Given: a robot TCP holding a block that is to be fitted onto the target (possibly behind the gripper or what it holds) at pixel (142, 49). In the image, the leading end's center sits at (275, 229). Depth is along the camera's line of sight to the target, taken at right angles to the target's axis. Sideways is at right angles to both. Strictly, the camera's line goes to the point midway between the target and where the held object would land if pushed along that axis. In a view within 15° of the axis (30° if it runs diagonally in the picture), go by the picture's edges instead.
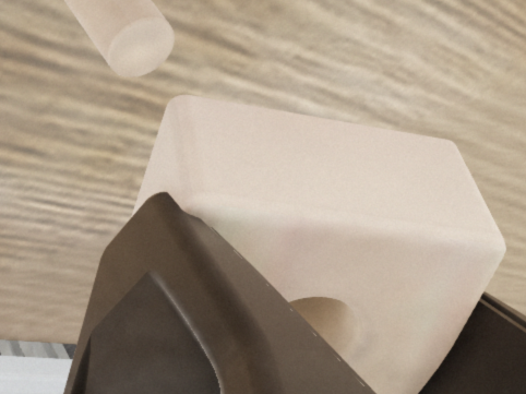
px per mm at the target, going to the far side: 5.9
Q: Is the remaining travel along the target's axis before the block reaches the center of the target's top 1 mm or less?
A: no
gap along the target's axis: 31 mm
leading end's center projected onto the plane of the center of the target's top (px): (147, 52)
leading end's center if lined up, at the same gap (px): (271, 227)
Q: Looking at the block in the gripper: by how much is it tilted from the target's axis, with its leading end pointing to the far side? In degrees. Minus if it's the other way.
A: +17
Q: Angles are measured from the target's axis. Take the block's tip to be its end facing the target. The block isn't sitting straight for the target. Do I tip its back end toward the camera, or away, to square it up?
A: Away
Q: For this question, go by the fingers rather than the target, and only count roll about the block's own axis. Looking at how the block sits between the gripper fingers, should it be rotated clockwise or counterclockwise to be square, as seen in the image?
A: Clockwise
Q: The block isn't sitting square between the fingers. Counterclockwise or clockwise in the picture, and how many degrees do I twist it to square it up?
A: Clockwise, 10°
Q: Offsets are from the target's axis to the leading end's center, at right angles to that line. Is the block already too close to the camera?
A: No
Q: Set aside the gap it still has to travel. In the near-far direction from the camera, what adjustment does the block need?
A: Move it nearer the camera.
